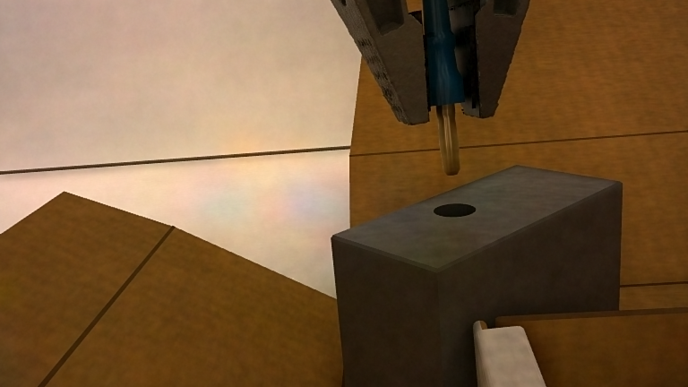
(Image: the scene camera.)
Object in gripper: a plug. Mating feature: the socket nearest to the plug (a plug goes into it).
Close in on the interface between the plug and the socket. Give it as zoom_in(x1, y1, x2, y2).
zoom_in(320, 50, 570, 300)
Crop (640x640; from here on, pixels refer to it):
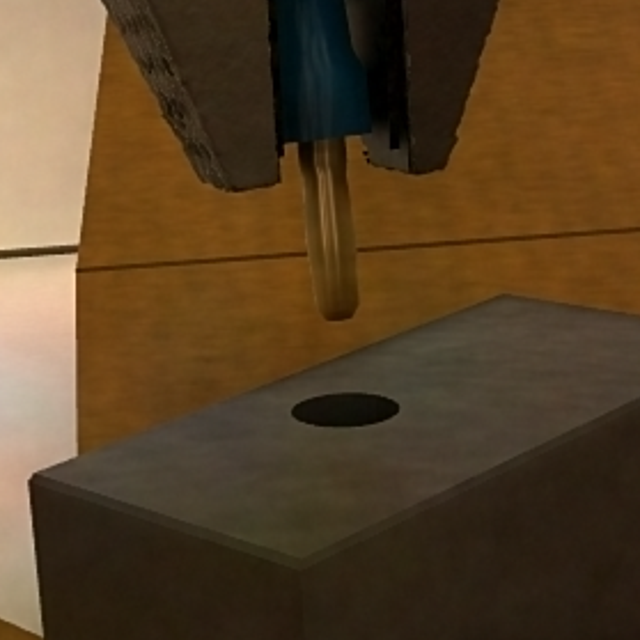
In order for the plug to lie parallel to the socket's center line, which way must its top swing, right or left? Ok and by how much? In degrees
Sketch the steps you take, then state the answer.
Leading end at (339, 321)
20 mm back along its center line: (314, 80)
If it were straight, that would be at (328, 82)
The difference has a component of 13.9 px left
At about 12.46 px/mm, that's 13.9 / 12.46 = 1.1 mm
Its top leans asin(1.1 / 20) = 3° that way, so its leading end points right
Final answer: 3° right
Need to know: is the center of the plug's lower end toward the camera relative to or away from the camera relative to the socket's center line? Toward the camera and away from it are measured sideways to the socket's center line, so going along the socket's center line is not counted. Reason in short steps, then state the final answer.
Leading end at (339, 321), socket at (345, 409)
Gap along the axis ≈ 7.2 mm
Pushed straight in, it lands at (342, 402)
Its miss has a component of 6.9 px away from the camera
Scale that way ≈ 3.8 px/mm
Offset = 6.9 / 3.8 = 1.8 mm
Final answer: Away
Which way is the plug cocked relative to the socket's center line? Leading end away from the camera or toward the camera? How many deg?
10° toward
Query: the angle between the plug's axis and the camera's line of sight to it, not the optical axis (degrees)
84
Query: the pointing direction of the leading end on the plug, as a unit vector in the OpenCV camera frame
[0.12, 0.99, 0.12]
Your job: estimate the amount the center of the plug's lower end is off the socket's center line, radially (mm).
1.8
